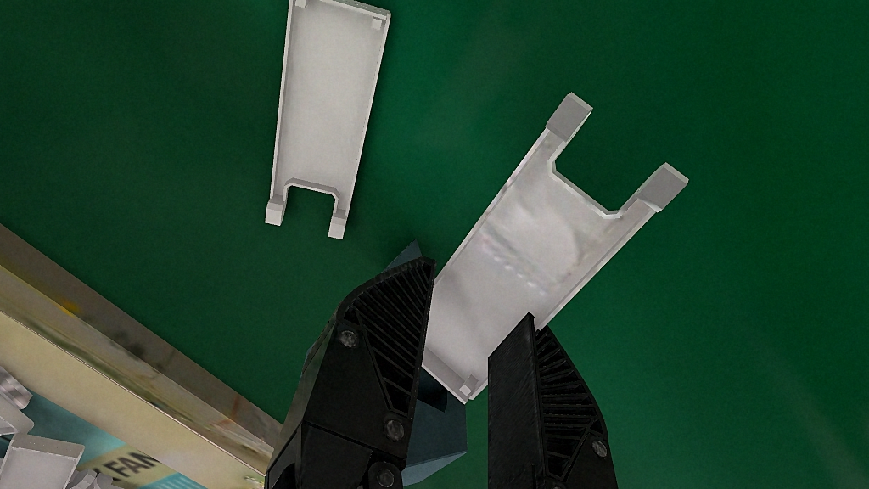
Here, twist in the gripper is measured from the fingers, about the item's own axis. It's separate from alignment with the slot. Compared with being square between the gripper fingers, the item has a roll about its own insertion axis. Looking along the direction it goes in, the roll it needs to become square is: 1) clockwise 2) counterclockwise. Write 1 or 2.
2
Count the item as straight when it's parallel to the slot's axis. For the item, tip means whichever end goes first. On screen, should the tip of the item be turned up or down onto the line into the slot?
up
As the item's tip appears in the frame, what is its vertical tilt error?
Tip tilted down
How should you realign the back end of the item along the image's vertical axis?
Tilt it down
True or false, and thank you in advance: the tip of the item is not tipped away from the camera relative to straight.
False
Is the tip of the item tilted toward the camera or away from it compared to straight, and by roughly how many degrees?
Away from the camera, 6°
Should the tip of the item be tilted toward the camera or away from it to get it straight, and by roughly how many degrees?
Toward the camera, 6°
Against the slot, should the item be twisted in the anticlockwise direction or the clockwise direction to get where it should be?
anticlockwise
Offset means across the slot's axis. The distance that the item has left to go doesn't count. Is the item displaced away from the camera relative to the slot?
Yes
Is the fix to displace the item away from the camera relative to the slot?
No
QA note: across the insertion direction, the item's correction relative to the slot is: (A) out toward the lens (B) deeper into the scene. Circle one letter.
A
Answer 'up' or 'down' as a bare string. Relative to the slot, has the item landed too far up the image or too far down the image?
down
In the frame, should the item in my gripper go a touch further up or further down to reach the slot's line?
up
